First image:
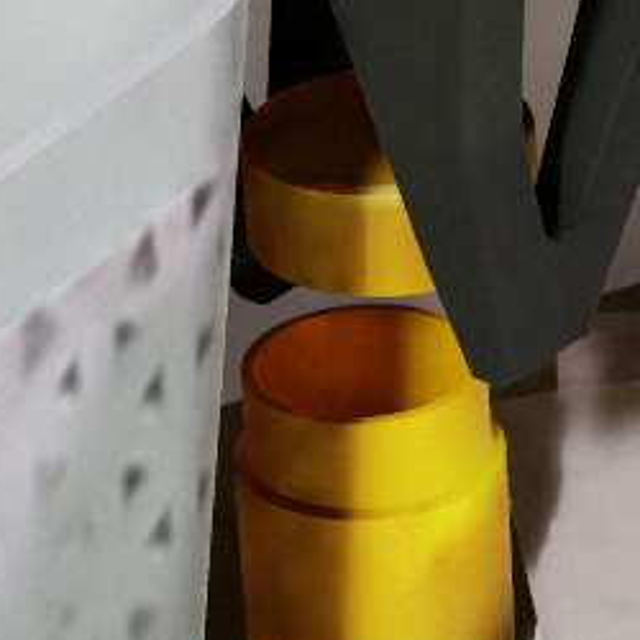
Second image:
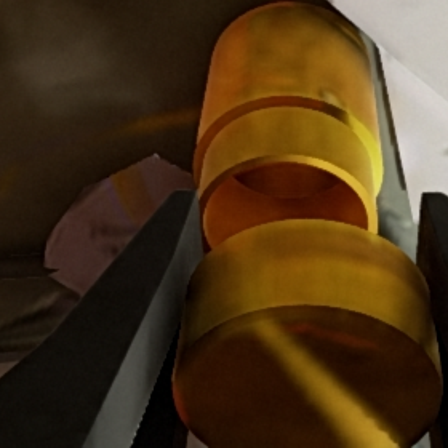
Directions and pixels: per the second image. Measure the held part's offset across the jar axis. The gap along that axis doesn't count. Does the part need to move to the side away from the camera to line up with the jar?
Yes
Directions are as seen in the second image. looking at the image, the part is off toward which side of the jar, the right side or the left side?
the right side
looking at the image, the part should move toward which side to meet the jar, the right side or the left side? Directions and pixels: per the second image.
the left side
